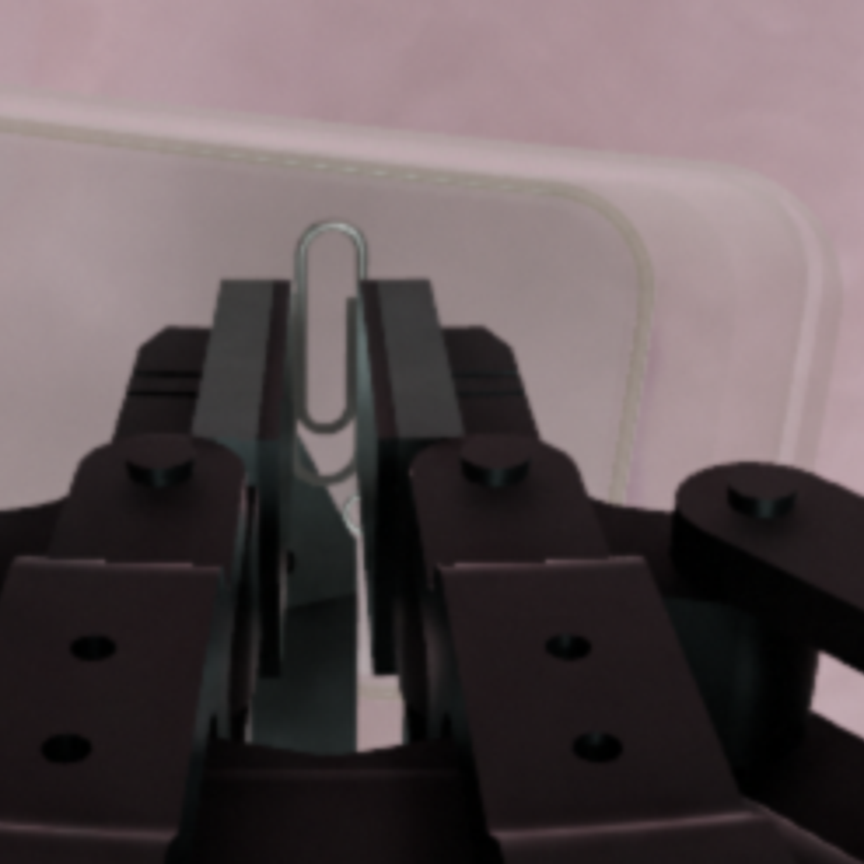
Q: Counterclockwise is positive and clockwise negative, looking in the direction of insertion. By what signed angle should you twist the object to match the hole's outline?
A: -8°
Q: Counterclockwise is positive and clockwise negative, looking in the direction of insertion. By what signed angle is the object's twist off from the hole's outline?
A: +8°
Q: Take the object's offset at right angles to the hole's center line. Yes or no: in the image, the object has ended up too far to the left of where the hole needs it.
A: No
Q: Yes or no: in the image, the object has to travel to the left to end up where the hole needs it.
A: Yes
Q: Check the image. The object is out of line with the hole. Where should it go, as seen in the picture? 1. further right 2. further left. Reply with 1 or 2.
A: 2
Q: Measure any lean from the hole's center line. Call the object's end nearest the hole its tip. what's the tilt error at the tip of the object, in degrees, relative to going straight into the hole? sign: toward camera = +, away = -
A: -7°
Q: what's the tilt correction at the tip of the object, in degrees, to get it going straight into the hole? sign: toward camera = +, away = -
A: +7°
